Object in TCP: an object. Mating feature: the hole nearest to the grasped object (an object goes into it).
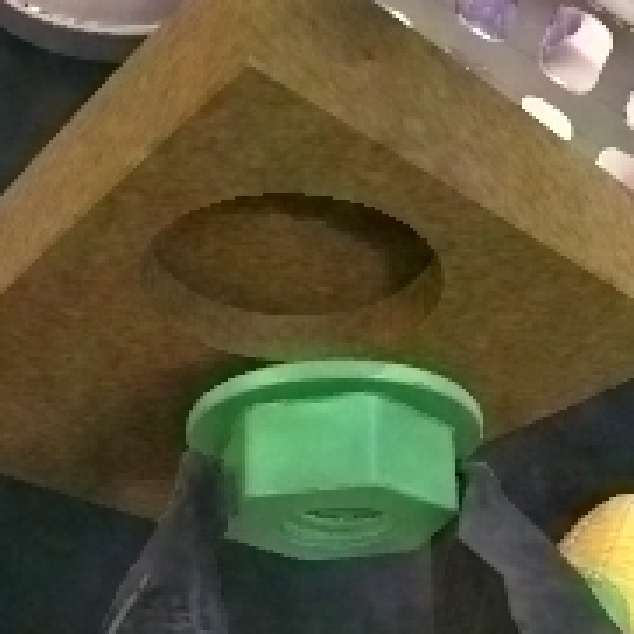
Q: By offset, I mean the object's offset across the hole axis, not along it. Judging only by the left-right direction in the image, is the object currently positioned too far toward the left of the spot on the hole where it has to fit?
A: No
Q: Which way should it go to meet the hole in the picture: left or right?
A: Left
